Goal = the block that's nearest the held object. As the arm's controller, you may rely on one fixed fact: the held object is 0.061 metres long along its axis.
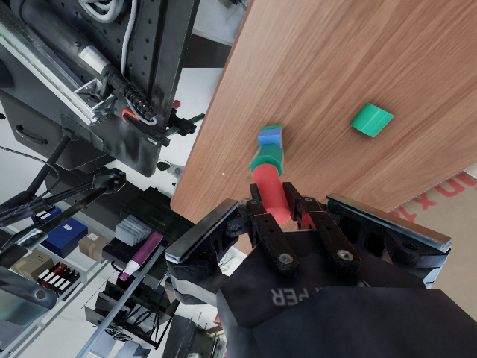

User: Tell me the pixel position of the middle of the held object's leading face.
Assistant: (264, 173)
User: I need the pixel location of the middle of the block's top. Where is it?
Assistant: (265, 169)
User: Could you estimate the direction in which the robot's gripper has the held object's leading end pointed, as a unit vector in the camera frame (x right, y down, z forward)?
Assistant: [-0.03, -0.67, 0.74]
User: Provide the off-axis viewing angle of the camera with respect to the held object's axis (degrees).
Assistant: 41.6
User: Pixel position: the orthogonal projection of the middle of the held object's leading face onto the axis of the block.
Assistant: (264, 173)
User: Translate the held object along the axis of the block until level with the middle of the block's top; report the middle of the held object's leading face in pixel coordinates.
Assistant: (265, 169)
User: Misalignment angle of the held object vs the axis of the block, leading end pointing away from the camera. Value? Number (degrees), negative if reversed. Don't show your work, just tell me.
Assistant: -7.3
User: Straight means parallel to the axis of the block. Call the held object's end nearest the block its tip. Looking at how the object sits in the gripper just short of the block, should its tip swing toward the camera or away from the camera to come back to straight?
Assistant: Its tip should swing 7.3° away from the camera.
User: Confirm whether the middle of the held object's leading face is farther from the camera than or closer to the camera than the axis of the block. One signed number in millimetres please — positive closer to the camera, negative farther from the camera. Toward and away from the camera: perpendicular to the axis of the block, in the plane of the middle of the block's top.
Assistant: 0
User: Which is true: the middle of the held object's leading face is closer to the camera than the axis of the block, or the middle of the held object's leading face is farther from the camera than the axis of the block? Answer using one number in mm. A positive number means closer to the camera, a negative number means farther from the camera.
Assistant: 0
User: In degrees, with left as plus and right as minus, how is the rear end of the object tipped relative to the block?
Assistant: -18.2°
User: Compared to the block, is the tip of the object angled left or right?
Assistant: Left.
